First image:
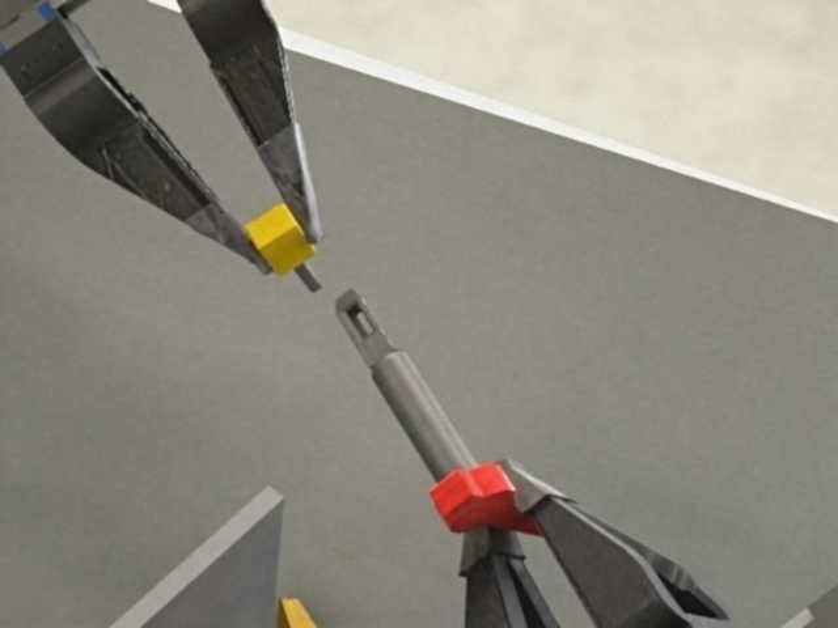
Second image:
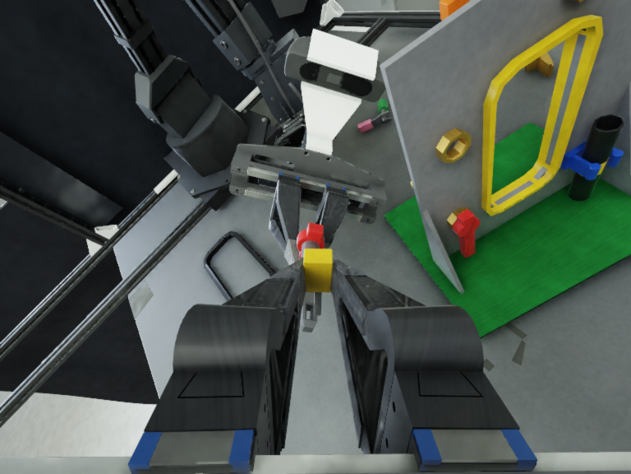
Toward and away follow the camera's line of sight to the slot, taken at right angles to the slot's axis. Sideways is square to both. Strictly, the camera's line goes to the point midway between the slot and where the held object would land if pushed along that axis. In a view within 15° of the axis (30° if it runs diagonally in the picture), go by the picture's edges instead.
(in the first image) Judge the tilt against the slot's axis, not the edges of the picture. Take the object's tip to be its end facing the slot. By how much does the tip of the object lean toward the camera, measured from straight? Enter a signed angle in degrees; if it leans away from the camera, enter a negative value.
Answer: -9°
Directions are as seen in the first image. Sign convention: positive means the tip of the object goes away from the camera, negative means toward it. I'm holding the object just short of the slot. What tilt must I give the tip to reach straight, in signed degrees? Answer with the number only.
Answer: -9
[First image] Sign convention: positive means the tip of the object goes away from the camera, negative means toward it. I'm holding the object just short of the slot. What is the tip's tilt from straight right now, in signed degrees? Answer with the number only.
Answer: 9
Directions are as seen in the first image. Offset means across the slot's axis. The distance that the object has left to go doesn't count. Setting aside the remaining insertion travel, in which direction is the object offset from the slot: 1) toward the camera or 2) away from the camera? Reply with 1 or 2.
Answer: 2
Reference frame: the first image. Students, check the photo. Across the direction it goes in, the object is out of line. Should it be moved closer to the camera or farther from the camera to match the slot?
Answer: Closer
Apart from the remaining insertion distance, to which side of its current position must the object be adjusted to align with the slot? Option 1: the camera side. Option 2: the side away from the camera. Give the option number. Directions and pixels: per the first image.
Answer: 1
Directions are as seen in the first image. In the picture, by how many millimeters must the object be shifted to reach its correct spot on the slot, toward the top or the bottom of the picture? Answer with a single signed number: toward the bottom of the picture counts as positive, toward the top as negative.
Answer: +5.4 mm
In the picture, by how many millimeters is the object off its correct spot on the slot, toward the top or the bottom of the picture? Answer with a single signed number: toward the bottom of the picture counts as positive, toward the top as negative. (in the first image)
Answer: -5.4 mm
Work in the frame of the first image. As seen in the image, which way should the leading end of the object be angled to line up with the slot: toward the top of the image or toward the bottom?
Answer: top
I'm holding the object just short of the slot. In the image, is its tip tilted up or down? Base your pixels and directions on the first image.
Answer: Down
